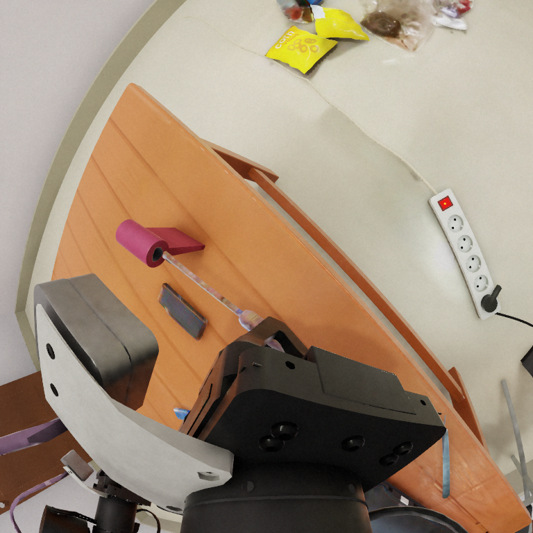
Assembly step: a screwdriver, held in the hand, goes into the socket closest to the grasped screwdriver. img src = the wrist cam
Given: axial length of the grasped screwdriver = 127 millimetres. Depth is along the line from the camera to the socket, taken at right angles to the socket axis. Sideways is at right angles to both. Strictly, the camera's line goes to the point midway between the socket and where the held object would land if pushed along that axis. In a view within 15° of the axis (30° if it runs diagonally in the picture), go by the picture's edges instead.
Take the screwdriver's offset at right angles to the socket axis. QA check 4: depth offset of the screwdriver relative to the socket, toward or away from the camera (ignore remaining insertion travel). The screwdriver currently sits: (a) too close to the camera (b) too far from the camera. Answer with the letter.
b
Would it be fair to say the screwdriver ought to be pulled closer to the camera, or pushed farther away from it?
pulled
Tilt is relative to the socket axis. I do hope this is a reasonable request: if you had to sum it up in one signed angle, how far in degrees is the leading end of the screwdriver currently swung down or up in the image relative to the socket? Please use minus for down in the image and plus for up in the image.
+4°
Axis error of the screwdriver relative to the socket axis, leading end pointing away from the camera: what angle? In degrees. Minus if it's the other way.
-3
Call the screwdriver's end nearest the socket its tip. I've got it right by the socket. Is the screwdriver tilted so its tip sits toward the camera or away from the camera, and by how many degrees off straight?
Tip toward the camera, 3°
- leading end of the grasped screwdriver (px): (163, 253)
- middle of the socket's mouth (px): (157, 254)
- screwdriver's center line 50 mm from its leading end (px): (214, 294)
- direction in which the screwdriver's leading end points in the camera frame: [-0.80, -0.53, 0.28]
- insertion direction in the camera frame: [-0.83, -0.46, 0.31]
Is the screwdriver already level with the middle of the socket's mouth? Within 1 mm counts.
yes
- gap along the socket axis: 1 mm
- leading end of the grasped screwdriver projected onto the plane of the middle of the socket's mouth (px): (163, 253)
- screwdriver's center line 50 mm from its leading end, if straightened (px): (216, 288)
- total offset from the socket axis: 5 mm
